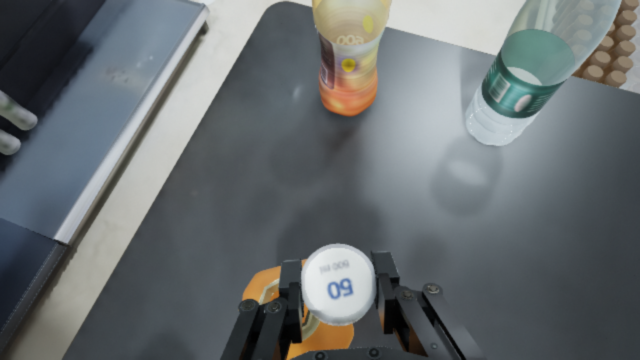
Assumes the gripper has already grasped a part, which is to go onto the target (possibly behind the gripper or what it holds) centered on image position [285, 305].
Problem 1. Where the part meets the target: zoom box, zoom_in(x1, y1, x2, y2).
zoom_in(120, 70, 410, 360)
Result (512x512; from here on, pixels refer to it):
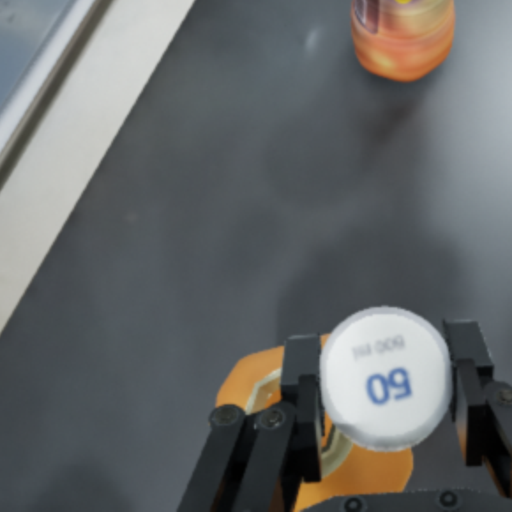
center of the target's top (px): (291, 415)
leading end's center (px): (385, 385)
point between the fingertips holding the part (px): (381, 347)
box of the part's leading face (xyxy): [322, 323, 448, 451]
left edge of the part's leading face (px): (322, 385)
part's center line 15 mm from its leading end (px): (385, 376)
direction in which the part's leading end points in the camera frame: [0.04, 0.39, 0.92]
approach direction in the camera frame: [0.04, 0.39, 0.92]
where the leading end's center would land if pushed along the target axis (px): (385, 389)
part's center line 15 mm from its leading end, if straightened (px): (384, 377)
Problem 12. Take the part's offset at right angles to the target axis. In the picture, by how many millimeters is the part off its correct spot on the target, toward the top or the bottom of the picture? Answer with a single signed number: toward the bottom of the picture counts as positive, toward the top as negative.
-6.6 mm
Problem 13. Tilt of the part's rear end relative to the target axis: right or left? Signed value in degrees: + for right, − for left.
0.4
